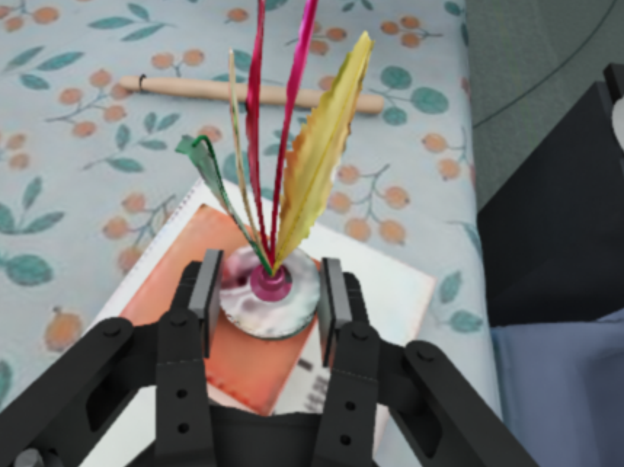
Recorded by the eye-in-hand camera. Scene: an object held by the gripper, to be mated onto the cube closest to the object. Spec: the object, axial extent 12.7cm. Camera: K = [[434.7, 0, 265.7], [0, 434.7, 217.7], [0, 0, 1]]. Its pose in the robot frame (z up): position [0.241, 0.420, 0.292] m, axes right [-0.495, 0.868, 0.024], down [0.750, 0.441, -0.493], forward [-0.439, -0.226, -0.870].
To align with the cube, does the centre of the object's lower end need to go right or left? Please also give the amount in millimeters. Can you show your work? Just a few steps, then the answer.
Bottom at (271, 294), cube at (230, 296)
Gap along the axis ≈ 6.3 mm
Pushed straight on, it lands at (270, 299)
Its miss has a component of 40.5 px right
Scale that way ≈ 2.35 px/mm
Offset = 40.5 / 2.35 = 17.2 mm
Answer: left, 17.2 mm
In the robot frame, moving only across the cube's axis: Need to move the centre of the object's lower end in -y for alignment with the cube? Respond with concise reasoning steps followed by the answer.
Move right ≈ -17.2 mm, along [-0.53, 0.85, 0.00]
Move away from the camera ≈ 2.2 mm, along [-0.85, -0.53, 0.00]
y: -17.2 × 0.85 + 2.2 × -0.53 = -15.8 mm
Answer: yes
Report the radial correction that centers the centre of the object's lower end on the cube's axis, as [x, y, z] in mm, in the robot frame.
[7.3, -15.8, 0.0]
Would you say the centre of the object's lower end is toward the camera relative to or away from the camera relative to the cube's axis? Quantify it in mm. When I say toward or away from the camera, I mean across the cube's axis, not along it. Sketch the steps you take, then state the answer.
Bottom at (271, 294), cube at (230, 296)
Gap along the axis ≈ 6.3 mm
Pushed straight on, it lands at (270, 299)
Its miss has a component of 4.9 px toward the camera
Scale that way ≈ 2.25 px/mm
Offset = 4.9 / 2.25 = 2.2 mm
Answer: toward, 2.2 mm
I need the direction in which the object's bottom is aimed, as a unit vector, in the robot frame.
[0.07, 0.03, -1.00]
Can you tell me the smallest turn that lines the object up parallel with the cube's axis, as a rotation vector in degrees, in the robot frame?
[-2, 4, 0]
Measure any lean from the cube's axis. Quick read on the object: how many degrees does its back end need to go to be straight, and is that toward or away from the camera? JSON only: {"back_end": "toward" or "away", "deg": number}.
{"back_end": "toward", "deg": 4}
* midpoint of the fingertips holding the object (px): (270, 280)
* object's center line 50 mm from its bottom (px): (278, 230)
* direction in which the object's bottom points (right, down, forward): [-0.03, 0.56, 0.83]
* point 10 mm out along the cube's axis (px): (229, 287)
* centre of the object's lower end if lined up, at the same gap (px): (229, 290)
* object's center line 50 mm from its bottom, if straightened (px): (276, 240)
